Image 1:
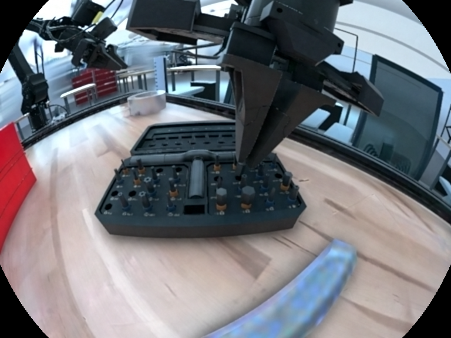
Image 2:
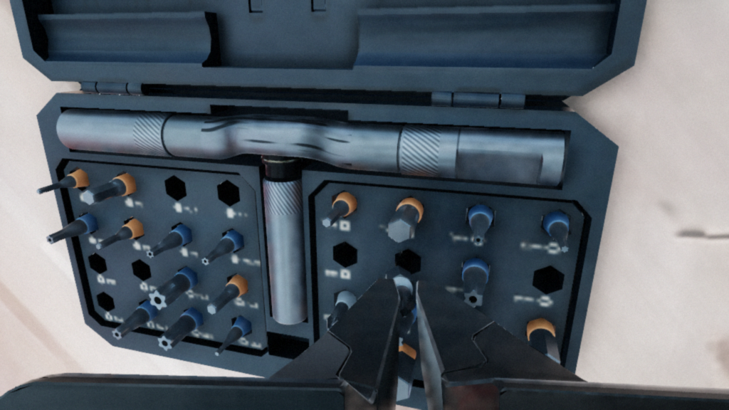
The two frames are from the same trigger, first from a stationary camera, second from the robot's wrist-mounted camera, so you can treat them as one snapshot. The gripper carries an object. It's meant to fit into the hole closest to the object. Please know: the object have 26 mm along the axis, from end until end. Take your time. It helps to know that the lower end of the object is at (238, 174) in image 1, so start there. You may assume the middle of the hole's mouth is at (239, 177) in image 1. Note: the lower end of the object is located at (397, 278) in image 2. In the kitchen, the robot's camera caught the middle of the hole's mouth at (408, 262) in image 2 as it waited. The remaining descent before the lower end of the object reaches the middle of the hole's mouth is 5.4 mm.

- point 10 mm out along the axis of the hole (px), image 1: (240, 168)
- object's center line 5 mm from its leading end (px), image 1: (240, 169)
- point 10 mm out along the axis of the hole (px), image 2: (400, 279)
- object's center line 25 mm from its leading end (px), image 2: (405, 310)
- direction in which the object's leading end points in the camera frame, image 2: [0.01, -0.11, 0.99]
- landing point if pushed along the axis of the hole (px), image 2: (401, 269)
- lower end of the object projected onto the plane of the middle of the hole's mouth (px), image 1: (237, 179)

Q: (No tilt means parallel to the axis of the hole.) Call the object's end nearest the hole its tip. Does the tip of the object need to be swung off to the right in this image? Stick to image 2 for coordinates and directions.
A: Yes.

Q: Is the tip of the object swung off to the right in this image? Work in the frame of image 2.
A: No.

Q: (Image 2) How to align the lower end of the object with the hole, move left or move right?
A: right

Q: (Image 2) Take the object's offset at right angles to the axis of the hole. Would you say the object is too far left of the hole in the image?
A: Yes

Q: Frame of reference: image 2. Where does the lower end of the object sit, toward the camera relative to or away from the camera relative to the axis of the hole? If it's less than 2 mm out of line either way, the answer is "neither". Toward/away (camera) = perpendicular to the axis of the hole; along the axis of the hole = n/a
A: away

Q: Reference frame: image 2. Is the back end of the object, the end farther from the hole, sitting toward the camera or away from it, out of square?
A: Toward the camera
